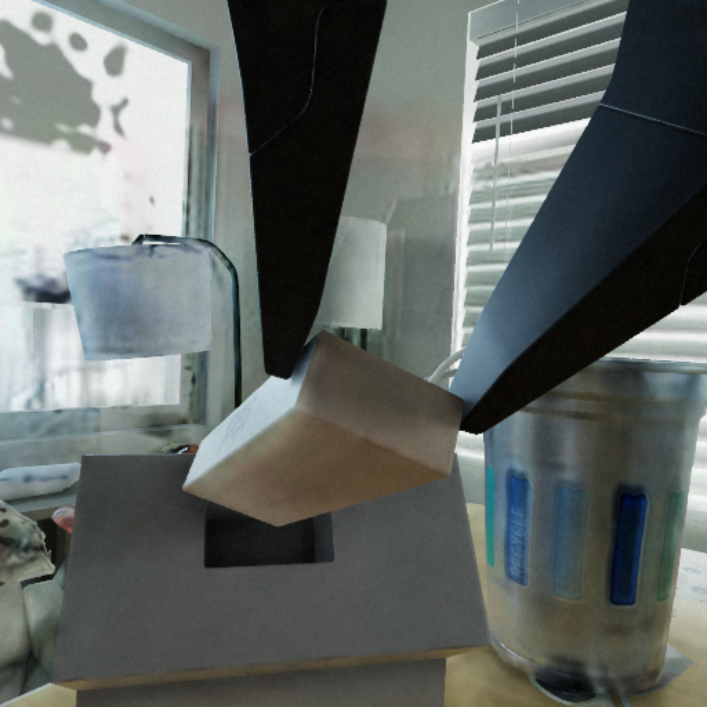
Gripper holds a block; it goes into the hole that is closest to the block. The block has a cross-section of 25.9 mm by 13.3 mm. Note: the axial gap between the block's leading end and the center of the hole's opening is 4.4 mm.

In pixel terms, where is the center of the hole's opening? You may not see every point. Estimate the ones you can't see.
(269, 525)

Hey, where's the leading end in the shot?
(240, 483)

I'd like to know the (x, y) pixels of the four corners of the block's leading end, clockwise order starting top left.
(201, 439), (294, 477), (278, 527), (180, 490)

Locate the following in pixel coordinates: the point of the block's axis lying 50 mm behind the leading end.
(318, 441)

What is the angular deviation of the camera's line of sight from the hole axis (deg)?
16 degrees

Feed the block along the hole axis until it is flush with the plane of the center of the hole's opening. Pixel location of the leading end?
(239, 489)

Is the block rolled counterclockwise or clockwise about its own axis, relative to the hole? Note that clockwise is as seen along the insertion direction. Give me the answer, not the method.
Clockwise

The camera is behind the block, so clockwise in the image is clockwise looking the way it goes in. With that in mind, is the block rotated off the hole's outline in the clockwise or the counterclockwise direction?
It's rotated off in the clockwise direction.

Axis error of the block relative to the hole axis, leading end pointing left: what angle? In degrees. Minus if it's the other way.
+15

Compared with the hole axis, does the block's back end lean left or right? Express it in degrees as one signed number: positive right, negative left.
+15

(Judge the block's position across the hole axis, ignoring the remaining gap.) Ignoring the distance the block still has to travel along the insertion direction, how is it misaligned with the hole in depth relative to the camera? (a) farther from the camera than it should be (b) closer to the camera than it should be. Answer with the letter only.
a

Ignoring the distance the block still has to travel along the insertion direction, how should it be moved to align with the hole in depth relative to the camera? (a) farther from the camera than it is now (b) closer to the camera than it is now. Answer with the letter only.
b

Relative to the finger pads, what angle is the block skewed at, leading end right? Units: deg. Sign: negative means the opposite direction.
-10

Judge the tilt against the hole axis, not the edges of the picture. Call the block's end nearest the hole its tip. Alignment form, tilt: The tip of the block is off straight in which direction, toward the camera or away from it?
The tip is off straight by 6° away from the camera.

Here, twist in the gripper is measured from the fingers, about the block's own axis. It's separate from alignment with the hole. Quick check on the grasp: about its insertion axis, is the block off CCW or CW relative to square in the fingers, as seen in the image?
CW

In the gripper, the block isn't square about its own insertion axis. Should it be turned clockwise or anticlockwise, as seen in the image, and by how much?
anticlockwise, 5°
